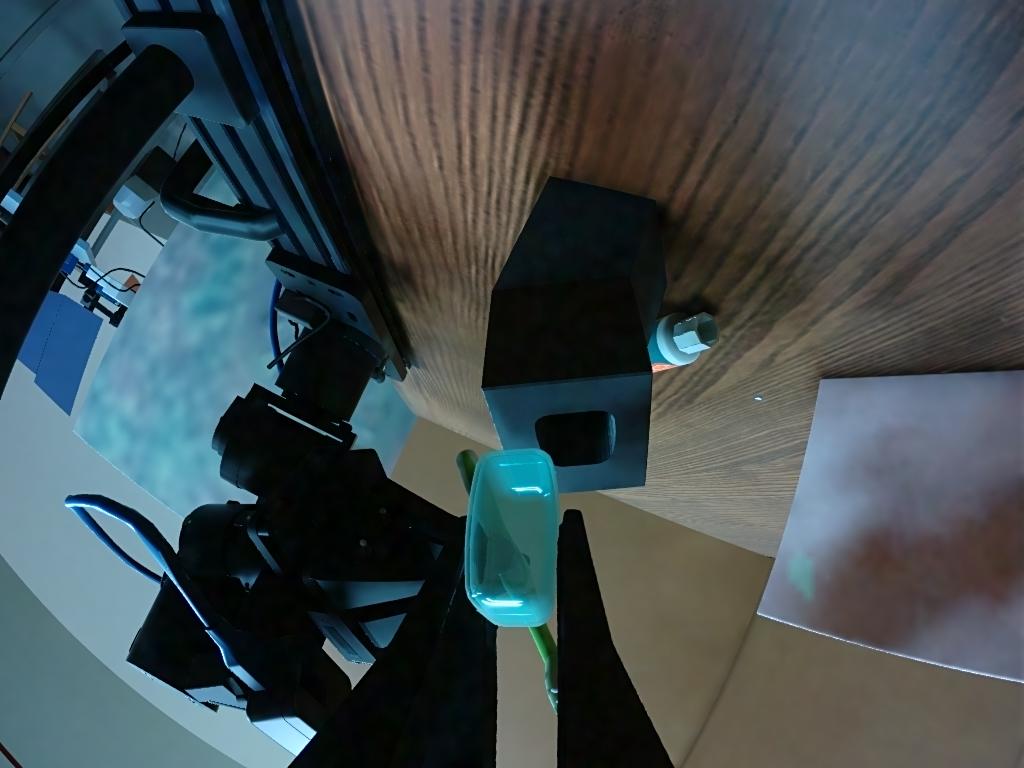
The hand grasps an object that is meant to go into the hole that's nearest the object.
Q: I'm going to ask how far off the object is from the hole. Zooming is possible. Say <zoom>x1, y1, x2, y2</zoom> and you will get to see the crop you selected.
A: <zoom>410, 290, 740, 620</zoom>
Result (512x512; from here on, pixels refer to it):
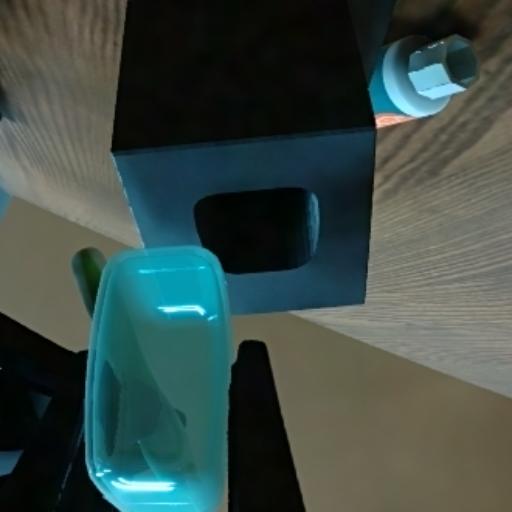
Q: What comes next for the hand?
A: Shift the object 1.39 cm right and 0.40 cm away from the camera. Then push it straight in.
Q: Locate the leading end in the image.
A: (171, 279)
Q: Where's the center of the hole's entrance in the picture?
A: (259, 234)
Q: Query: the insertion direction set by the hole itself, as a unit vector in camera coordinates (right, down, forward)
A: [0.04, -0.74, 0.67]
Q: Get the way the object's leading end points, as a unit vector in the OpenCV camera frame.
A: [0.05, -0.72, 0.69]
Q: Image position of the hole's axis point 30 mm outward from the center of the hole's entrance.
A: (267, 403)
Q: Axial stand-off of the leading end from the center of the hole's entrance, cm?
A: 1.10 cm
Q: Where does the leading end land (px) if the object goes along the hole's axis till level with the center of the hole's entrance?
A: (173, 221)
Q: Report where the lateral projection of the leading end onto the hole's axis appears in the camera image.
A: (262, 291)
